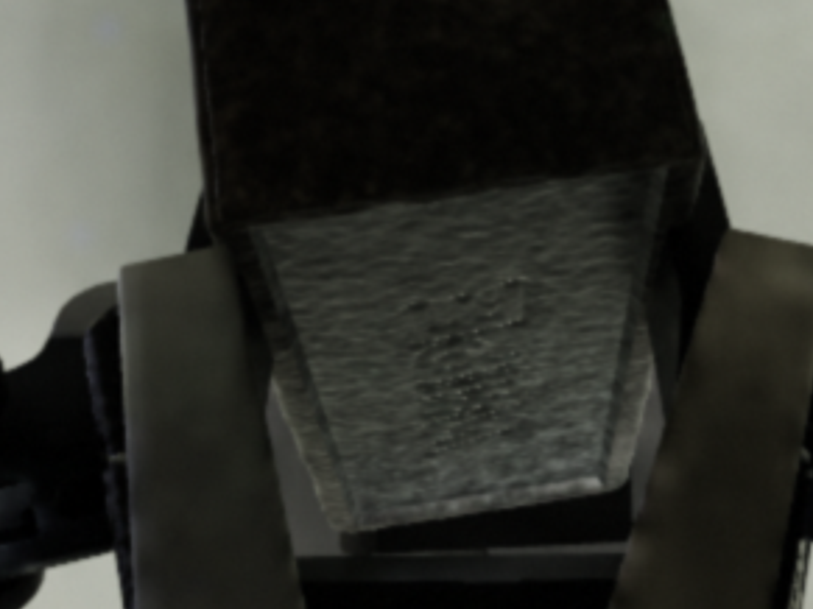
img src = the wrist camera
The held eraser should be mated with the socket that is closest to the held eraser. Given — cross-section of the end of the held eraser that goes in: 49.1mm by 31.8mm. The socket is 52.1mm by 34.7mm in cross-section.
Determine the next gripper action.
Tilt the held eraser's top 9 degrees to the left, pivoting on its lower end. Roll it 8 degrees clockwise, as seen from its top. Then slide it straight in.

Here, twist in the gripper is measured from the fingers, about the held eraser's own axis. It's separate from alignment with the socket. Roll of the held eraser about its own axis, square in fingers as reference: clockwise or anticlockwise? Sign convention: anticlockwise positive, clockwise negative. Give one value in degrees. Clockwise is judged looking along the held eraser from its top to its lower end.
8

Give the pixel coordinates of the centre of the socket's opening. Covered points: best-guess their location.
(482, 450)

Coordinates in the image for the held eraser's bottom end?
(465, 421)

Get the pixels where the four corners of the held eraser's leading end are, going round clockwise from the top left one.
(320, 354), (582, 313), (618, 492), (342, 536)

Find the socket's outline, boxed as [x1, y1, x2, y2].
[338, 348, 634, 556]

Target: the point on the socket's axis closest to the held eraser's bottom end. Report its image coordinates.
(463, 421)

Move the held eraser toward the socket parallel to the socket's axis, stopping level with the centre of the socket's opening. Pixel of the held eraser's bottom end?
(485, 451)

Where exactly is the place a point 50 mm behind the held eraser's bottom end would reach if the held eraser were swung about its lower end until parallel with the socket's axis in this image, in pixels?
(400, 320)
